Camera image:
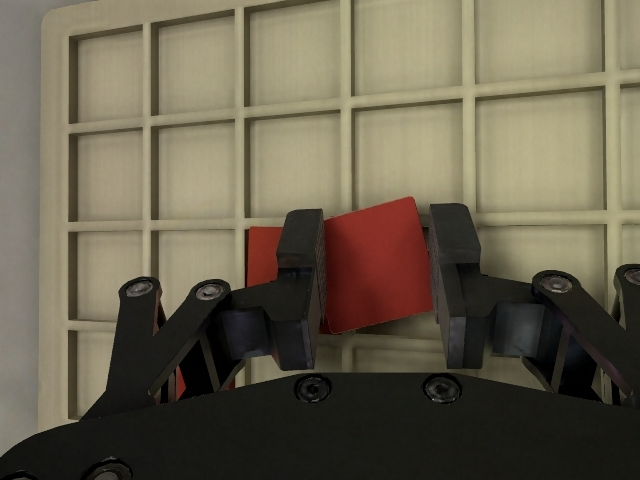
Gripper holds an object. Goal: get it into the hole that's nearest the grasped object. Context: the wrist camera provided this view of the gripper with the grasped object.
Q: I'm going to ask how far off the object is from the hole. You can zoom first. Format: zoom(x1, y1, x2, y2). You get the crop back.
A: zoom(280, 120, 540, 380)
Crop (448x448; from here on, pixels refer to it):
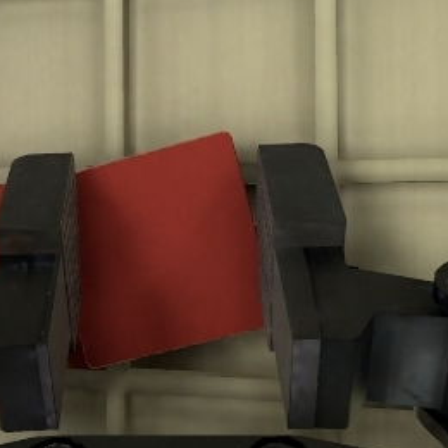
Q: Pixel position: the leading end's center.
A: (158, 248)
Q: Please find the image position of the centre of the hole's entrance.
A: (217, 280)
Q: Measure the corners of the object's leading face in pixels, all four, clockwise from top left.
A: (39, 180), (228, 129), (277, 317), (91, 362)
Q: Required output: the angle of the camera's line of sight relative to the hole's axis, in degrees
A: 10°
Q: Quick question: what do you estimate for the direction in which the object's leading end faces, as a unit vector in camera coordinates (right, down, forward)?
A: [0.11, -0.12, 0.99]
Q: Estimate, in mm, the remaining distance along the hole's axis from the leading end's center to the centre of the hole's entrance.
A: Unclear when looking along the axis: about 3 to 17 mm. A look from the side would settle it.
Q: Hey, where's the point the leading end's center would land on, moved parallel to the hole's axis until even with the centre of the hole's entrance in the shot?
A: (168, 247)
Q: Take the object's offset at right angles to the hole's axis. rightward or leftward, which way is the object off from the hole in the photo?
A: leftward
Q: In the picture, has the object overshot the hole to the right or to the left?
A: It has overshot to the left.
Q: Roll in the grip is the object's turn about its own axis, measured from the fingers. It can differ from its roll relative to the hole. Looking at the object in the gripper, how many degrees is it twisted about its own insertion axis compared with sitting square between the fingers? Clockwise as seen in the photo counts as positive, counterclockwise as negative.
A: -13°
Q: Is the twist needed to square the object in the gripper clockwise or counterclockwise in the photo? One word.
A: clockwise
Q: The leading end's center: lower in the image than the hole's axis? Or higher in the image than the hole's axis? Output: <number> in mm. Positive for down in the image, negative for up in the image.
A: -4.5
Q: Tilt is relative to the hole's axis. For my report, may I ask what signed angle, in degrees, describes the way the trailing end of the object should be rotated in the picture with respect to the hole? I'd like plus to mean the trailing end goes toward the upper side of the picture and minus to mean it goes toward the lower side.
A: +7°
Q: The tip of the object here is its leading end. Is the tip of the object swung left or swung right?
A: It's swung left.
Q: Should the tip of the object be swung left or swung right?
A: It should be swung right.
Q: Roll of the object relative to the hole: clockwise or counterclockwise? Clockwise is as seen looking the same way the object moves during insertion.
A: Counterclockwise
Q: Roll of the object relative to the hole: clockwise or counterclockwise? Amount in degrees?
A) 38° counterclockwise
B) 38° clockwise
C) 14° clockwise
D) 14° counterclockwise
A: D
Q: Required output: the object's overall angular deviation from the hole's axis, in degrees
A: 14°
